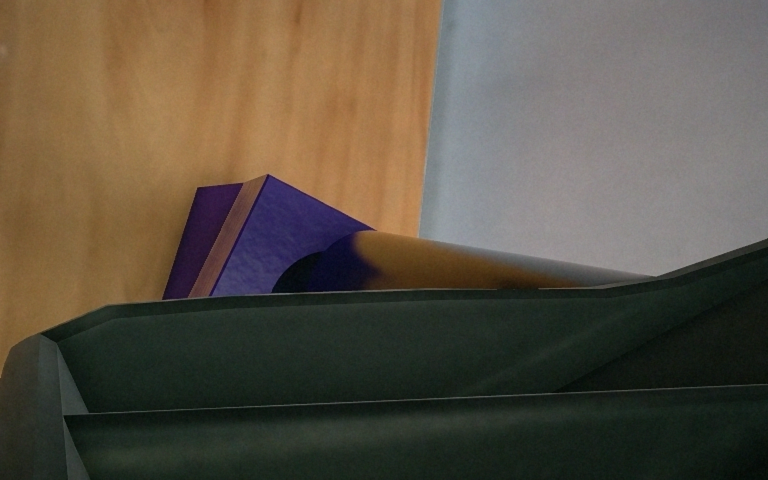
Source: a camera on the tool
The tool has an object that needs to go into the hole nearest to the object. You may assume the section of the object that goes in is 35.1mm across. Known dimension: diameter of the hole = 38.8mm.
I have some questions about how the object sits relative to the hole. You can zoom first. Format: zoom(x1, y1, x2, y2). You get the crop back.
zoom(170, 130, 520, 480)
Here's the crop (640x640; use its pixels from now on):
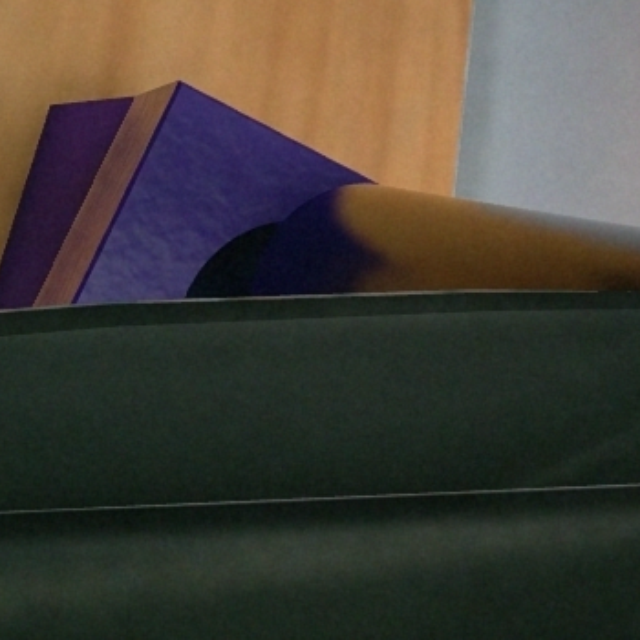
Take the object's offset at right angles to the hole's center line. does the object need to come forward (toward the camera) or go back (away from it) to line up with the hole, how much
forward, 5.9 mm
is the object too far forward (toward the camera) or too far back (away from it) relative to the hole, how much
too far back, 5.9 mm
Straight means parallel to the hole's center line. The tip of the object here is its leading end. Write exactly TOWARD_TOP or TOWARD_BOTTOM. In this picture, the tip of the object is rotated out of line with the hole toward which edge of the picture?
TOWARD_TOP
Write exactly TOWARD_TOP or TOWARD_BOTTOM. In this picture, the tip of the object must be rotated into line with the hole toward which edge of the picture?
TOWARD_BOTTOM
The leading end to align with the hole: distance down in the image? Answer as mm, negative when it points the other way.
+9.4
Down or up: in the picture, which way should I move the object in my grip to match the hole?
down
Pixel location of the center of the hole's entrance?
(295, 342)
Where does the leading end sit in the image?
(360, 295)
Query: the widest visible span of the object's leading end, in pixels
226 px
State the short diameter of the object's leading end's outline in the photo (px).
212 px
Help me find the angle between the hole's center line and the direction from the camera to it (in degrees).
18°
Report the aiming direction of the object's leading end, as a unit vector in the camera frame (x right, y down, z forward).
[-0.33, -0.06, 0.94]
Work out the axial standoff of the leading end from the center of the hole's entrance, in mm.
8.3 mm
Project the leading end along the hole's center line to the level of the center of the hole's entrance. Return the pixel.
(343, 292)
